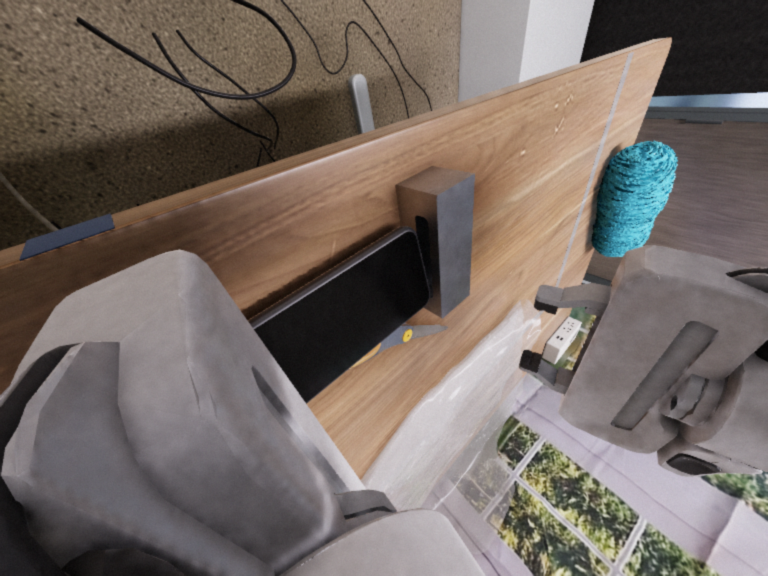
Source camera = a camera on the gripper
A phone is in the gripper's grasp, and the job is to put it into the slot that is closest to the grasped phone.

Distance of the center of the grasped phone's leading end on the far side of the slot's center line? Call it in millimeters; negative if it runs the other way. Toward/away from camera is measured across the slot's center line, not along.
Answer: 3.3
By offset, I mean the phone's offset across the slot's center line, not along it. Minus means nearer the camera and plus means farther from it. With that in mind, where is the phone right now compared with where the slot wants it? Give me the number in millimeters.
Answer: +3.3 mm
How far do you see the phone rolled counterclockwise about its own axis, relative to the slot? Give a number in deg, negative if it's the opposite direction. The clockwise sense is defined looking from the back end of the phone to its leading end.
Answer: 9
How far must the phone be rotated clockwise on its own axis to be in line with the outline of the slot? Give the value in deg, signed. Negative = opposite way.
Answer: 9
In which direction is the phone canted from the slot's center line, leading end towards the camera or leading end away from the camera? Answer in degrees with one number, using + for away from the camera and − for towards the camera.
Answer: -1
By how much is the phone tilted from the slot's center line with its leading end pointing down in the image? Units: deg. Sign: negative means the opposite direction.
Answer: 0
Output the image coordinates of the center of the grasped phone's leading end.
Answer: (421,263)
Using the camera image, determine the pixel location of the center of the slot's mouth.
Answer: (424,260)
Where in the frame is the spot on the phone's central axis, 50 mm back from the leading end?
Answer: (375,296)
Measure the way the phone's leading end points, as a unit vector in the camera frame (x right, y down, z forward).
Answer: [0.74, -0.53, 0.42]
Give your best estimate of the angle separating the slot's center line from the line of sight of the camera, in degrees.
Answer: 55 degrees
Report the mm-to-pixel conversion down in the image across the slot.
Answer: 1.2
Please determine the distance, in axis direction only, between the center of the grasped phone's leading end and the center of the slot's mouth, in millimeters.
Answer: 1.9 mm
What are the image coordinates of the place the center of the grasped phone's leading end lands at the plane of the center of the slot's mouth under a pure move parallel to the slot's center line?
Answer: (423,262)
